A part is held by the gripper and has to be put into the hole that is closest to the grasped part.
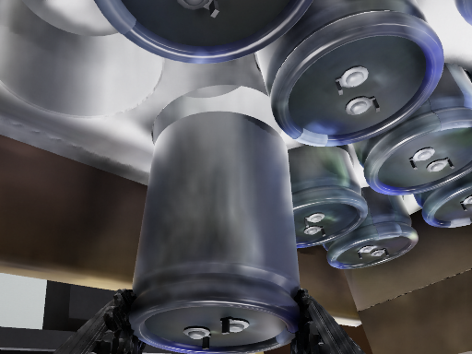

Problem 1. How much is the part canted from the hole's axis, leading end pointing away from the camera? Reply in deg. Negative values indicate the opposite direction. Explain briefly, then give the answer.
If it were straight, the part would be seen about 54° from end-on
It's seen about 50° from end-on
Its rear end leans 54 - 50 = 4° towards the camera, so its leading end points away from the camera
=> 4
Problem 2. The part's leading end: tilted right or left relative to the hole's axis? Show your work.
Leading end at [221, 156]
50 mm back along its center line: [215, 333]
If it were straight, that would be at [249, 335]
The difference has a component of 32.8 px left
At about 4.54 px/mm, that's 32.8 / 4.54 = 7.2 mm
Its rear end leans asin(7.2 / 50) = 8° that way, so its leading end points right
=> right
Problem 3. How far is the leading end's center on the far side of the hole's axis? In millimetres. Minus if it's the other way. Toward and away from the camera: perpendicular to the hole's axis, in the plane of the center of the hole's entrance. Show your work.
Leading end at [221, 156], hole at [218, 133]
Gap along the axis ≈ 10.0 mm
Pushed straight in, it lands at [217, 129]
Its miss has a component of 4.0 px towards the camera
Scale that way ≈ 2.1 px/mm
Offset = 4.0 / 2.1 = 1.9 mm
=> -1.9
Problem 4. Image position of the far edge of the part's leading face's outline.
[226, 194]
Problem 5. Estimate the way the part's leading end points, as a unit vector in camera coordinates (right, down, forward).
[0.00, -0.80, 0.60]
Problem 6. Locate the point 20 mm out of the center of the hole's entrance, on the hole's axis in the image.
[227, 188]
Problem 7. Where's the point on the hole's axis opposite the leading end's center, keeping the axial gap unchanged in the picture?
[222, 159]
